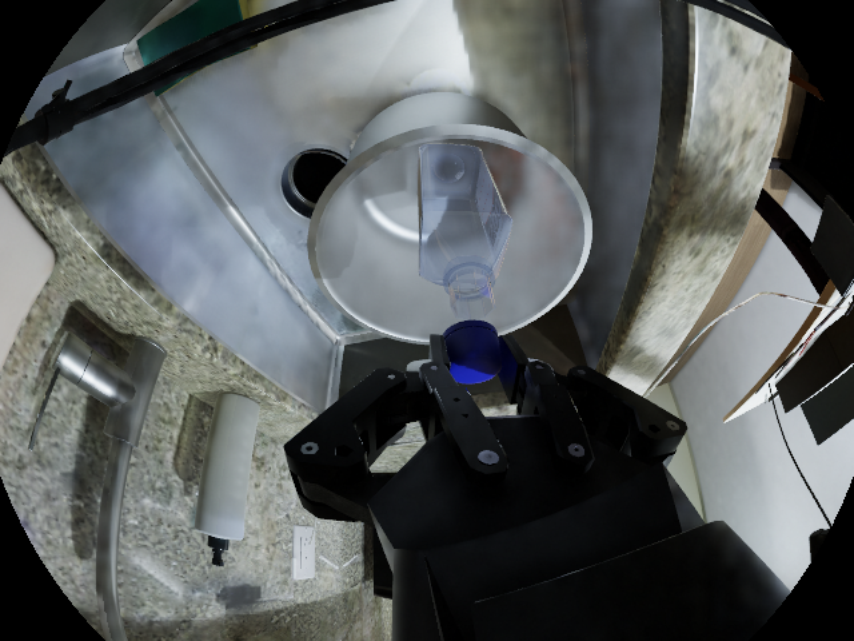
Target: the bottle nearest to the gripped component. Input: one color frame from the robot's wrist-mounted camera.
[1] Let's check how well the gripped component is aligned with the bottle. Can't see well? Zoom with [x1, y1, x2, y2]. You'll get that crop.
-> [400, 270, 540, 410]
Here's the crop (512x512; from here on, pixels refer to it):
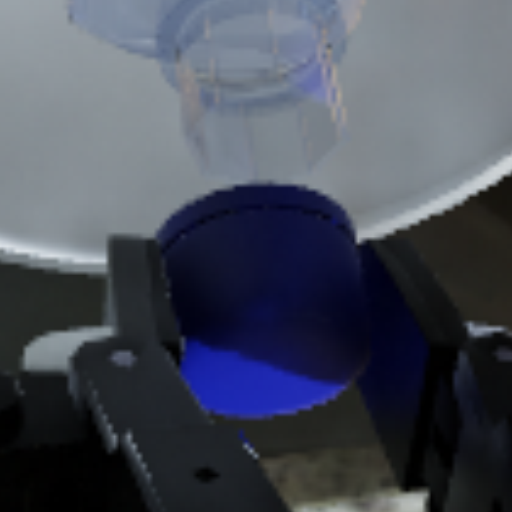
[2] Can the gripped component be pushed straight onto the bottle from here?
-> No. Tilt the gripped component's rear end 3.7 deg farther from the camera, pivoting on its leading end. Move the gripped component 4.7 mm right and 7.9 mm closer to the camera. Then guide it straight on.
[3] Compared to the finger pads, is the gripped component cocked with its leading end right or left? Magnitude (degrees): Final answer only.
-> 0.1 deg right
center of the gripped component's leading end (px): (253, 249)
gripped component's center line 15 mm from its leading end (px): (264, 331)
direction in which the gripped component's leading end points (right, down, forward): [-0.02, -0.76, 0.65]
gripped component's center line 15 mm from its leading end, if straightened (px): (265, 335)
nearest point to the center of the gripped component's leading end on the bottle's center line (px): (280, 216)
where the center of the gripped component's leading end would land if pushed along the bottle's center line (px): (243, 175)
